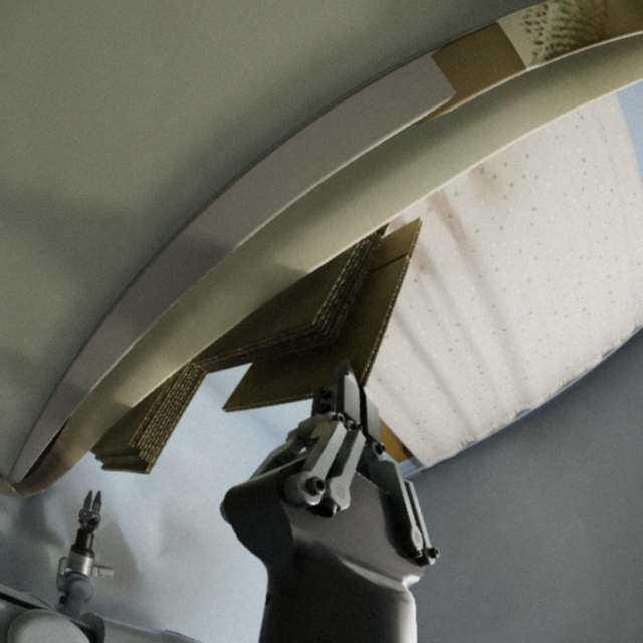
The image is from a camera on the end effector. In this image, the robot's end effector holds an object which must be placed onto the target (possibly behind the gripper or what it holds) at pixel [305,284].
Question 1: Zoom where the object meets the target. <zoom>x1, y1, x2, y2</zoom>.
<zoom>110, 70, 510, 470</zoom>
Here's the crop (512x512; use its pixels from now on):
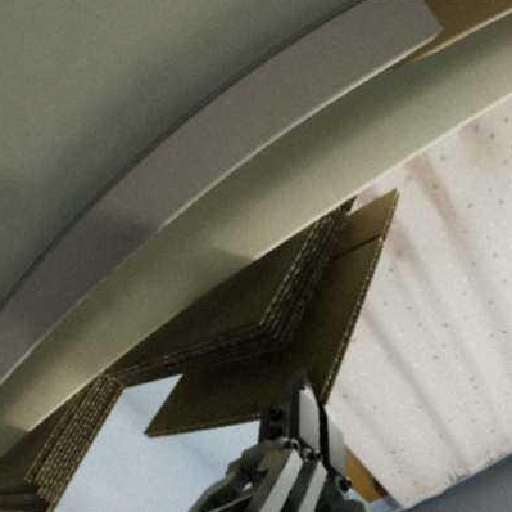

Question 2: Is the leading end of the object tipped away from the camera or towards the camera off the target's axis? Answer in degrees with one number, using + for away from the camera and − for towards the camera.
+4

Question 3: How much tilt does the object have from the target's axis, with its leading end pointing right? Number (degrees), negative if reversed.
-2

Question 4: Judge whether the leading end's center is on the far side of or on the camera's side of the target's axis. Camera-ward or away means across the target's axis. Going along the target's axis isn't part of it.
Camera's side
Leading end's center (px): (274, 304)
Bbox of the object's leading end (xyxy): [142, 187, 396, 433]
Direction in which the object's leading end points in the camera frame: [-0.64, -0.69, -0.33]
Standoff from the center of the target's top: 20 mm
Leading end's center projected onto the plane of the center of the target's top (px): (258, 284)
